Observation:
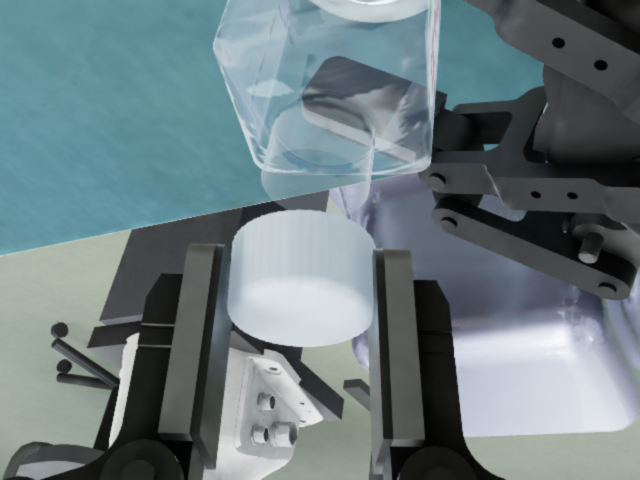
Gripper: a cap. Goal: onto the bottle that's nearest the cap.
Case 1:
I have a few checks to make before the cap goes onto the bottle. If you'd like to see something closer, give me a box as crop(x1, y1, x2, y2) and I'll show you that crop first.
crop(130, 50, 520, 440)
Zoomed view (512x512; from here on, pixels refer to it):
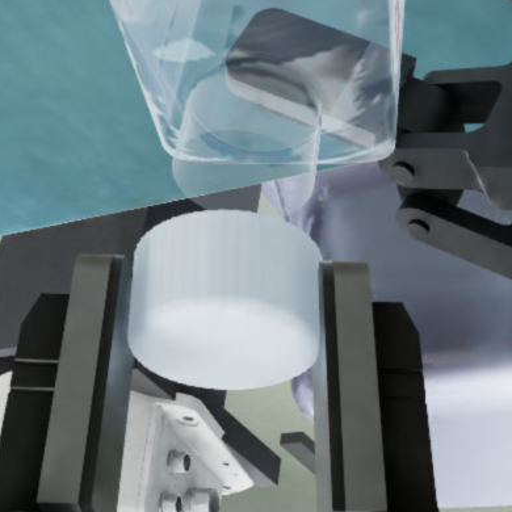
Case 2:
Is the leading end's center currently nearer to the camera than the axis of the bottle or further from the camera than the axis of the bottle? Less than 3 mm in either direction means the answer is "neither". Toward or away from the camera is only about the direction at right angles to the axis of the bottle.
neither
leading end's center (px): (228, 261)
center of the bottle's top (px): (255, 104)
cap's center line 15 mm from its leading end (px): (225, 348)
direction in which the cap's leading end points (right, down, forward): [0.02, -0.85, 0.53]
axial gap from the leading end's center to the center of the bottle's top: 33.8 mm
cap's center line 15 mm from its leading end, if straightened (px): (212, 346)
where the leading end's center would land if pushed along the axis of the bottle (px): (257, 103)
